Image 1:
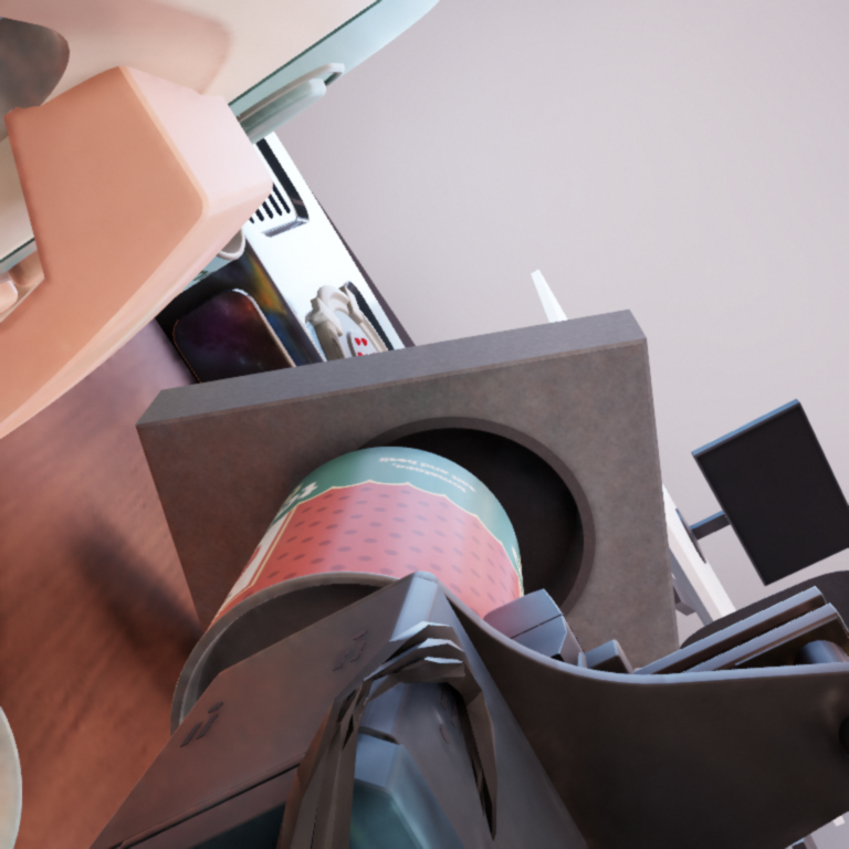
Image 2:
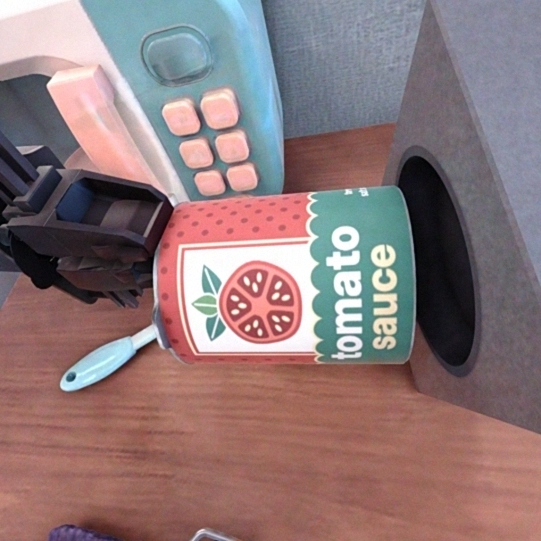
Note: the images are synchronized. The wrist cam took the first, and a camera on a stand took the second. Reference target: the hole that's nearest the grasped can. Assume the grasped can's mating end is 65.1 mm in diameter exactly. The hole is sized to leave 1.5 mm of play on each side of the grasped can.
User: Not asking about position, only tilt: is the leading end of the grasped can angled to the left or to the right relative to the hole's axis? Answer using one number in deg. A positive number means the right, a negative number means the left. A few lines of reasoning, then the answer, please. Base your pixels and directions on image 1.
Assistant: Leading end at [393, 567]
10 mm back along its center line: [389, 583]
If it were straight, that would be at [391, 589]
The difference has a component of 1.7 px to the left
At about 4.05 px/mm, that's 1.7 / 4.05 = 0.4 mm
Its tail end leans asin(0.4 / 10) = 2° that way, so its leading end points to the right
Answer: 2
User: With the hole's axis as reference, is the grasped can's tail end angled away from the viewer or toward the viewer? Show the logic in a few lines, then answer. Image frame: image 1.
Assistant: Leading end at [393, 567]
10 mm back along its center line: [389, 583]
If it were straight, that would be at [391, 589]
The difference has a component of 5.1 px toward the viewer
At about 3.47 px/mm, that's 5.1 / 3.47 = 1.5 mm
Its tail end leans asin(1.5 / 10) = 9° that way, so its leading end points away from the viewer
Answer: Toward
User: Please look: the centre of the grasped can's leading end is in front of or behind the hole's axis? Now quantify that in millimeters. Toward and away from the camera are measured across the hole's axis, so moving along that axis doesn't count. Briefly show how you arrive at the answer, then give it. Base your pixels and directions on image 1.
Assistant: Image 1: leading end at [393, 567], hole at [452, 547]
Image 2: leading end at [397, 274], hole at [426, 261]
Let g be the gap along the axis, d the offset away from image 1's camera, and s the offset to the right in image 1
s ≈ -15.2 mm
In image 1 it looks 5.1 mm out along the axis: 0.5 g + 0.86 d + 0.05 s = 5.1
In image 2 it looks 10.7 mm out along the axis: 0.96 g - 0.27 s = 10.7
Solving: g = 6.9 mm, d = 2.8 mm
Answer: Behind, 2.8 mm
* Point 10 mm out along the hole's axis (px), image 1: [453, 567]
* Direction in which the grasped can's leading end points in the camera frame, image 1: [0.06, -0.25, 0.97]
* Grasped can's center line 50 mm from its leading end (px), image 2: [266, 279]
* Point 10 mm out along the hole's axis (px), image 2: [395, 266]
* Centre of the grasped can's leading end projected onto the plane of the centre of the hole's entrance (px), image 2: [416, 270]
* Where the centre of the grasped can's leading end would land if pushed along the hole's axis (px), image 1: [394, 554]
